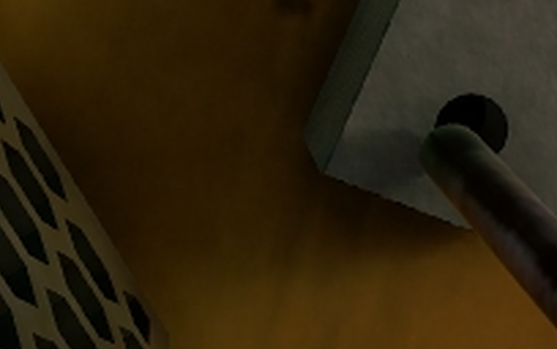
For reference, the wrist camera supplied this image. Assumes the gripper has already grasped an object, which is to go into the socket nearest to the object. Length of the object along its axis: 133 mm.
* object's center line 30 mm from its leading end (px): [521, 233]

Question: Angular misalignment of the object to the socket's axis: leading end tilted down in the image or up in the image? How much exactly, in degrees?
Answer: up, 10°

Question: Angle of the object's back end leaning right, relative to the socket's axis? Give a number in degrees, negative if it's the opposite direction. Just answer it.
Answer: 8

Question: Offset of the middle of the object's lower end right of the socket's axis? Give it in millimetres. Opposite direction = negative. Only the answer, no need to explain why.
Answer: -5
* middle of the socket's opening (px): [471, 129]
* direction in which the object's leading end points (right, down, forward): [-0.39, -0.26, 0.88]
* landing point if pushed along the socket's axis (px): [440, 143]

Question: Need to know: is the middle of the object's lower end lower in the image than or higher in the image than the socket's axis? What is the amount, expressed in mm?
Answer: lower, 2 mm

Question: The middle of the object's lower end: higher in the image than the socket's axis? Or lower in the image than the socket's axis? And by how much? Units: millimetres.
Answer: lower, 2 mm
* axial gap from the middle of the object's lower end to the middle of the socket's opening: 4 mm
